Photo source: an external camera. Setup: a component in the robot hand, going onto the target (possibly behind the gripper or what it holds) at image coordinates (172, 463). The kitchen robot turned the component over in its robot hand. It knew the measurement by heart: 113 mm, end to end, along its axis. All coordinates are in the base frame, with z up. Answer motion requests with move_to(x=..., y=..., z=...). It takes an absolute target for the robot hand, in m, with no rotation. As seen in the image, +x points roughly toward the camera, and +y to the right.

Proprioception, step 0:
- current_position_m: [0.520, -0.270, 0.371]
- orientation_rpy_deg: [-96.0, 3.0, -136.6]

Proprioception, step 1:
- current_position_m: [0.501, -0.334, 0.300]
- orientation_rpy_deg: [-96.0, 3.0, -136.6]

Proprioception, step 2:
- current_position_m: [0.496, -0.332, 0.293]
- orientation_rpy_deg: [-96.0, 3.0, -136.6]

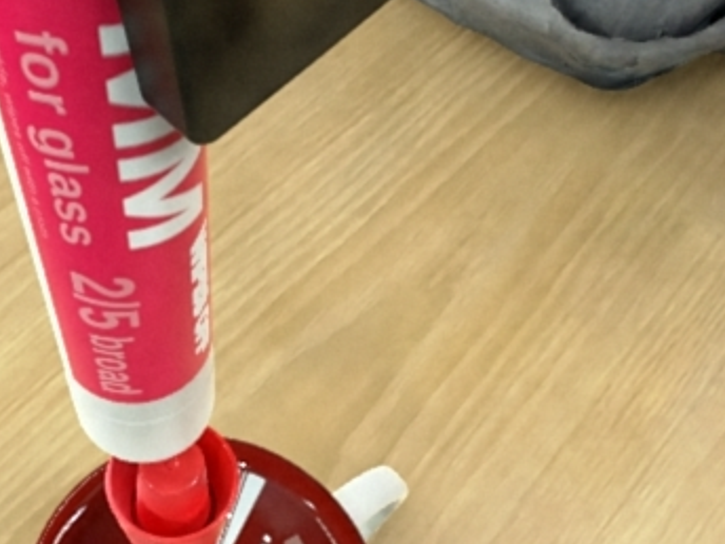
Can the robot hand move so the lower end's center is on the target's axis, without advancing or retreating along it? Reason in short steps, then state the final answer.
Now at [0.496, -0.332, 0.293]
Move by [0.006, 0.004, 0.000]
x: 0.496 + 0.006 = 0.502
y: -0.332 + 0.004 = -0.328
z: 0.293 + 0.000 = 0.293
Final answer: move_to(x=0.502, y=-0.328, z=0.293)
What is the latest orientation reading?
[-96.0, 3.0, -136.6]
